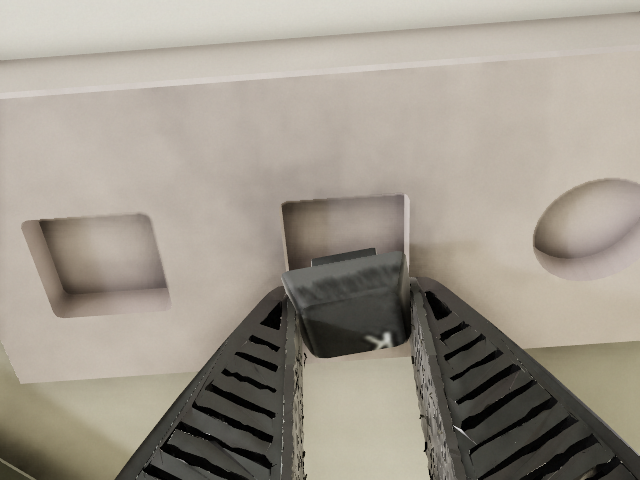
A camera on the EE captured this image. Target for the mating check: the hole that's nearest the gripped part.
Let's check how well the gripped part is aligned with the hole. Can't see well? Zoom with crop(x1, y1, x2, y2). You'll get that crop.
crop(250, 130, 460, 340)
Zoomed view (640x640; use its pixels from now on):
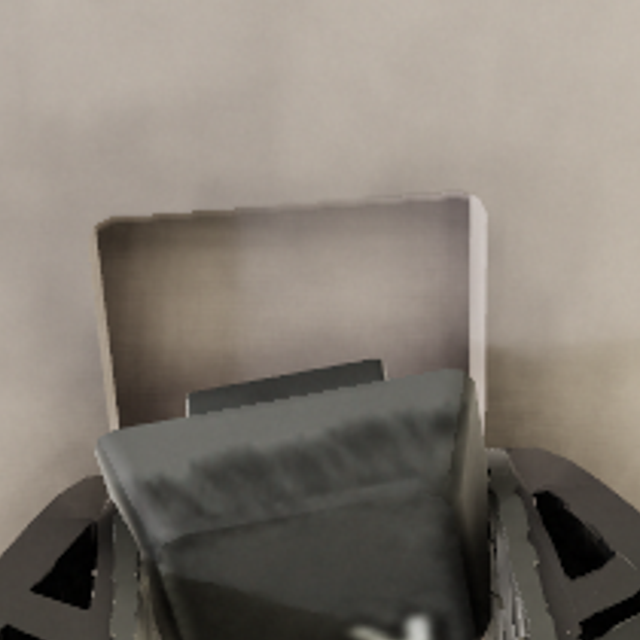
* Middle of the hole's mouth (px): [294, 366]
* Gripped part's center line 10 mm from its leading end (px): [319, 596]
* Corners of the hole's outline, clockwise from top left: [84, 219], [486, 190], [484, 499], [121, 524]
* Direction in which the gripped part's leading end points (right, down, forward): [-0.07, -0.70, 0.71]
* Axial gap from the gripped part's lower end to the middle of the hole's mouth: 0.4 cm
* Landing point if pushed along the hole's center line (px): [295, 397]
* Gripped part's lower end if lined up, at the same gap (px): [299, 410]

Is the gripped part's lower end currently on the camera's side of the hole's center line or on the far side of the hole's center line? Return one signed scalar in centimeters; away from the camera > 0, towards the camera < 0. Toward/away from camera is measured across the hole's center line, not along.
0.2

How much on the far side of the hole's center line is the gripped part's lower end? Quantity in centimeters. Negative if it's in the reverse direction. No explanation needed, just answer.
0.2

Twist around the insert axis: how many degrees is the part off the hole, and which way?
7.7°, counterclockwise

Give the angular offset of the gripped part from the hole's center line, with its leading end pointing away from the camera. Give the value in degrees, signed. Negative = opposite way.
-9.0

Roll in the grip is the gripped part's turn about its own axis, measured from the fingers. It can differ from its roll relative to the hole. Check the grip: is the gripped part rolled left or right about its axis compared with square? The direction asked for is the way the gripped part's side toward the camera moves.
Left
